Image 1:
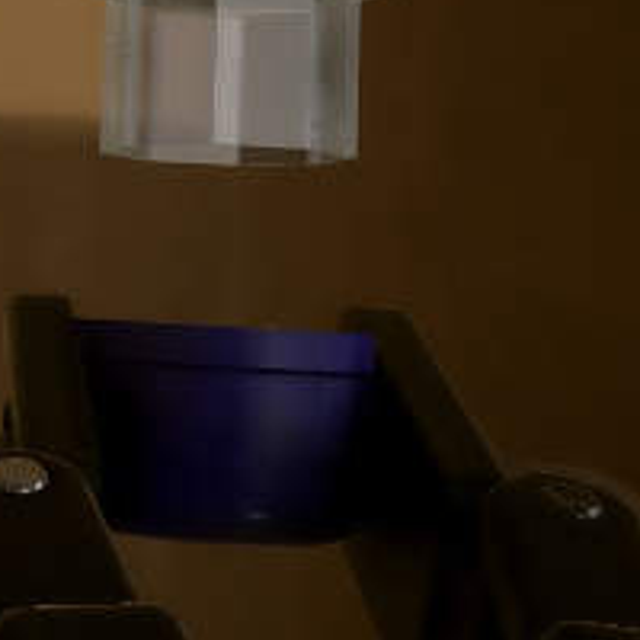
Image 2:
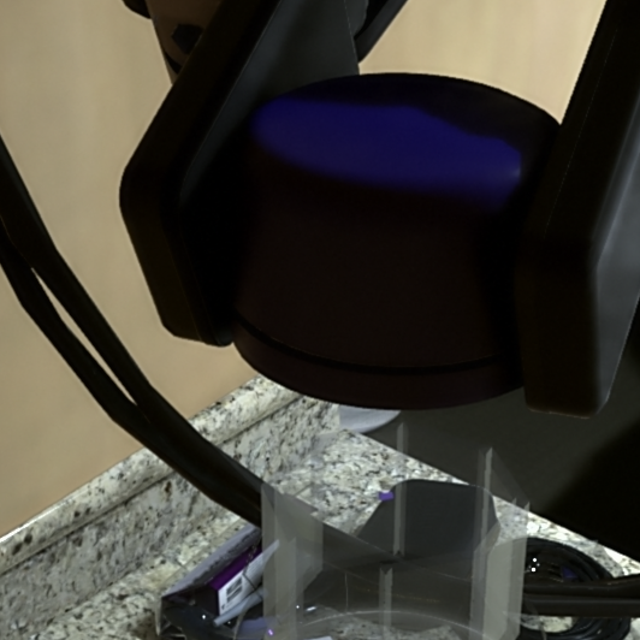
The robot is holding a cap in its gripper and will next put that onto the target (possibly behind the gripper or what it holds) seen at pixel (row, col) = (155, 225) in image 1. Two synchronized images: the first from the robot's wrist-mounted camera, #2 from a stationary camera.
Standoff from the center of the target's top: 17.3 mm
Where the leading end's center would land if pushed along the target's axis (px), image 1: (220, 153)
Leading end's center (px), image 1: (215, 325)
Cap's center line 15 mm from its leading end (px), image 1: (209, 478)
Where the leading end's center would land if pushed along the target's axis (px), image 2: (393, 481)
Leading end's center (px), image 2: (398, 325)

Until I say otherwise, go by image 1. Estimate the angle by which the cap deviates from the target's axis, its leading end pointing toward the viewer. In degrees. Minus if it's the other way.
-1

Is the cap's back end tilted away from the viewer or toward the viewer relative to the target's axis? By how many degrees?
Toward, 1 degree
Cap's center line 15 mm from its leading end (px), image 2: (401, 173)
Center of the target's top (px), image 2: (394, 493)

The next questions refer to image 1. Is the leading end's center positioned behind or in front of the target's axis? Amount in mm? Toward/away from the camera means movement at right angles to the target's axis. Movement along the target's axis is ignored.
In front, 2.0 mm
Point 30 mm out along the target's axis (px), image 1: (216, 452)
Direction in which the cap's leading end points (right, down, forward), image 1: [0.06, -0.99, 0.09]
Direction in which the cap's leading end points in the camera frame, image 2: [-0.02, 0.87, 0.49]
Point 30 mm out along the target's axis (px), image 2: (403, 209)

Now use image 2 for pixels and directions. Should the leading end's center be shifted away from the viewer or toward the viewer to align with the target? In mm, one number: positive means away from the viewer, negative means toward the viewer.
-2.1

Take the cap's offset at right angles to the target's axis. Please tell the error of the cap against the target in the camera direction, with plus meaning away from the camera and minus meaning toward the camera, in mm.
+2.1 mm

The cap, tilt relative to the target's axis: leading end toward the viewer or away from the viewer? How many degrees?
Toward, 1 degree

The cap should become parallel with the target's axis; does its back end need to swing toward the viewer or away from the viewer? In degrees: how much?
Toward, 1 degree
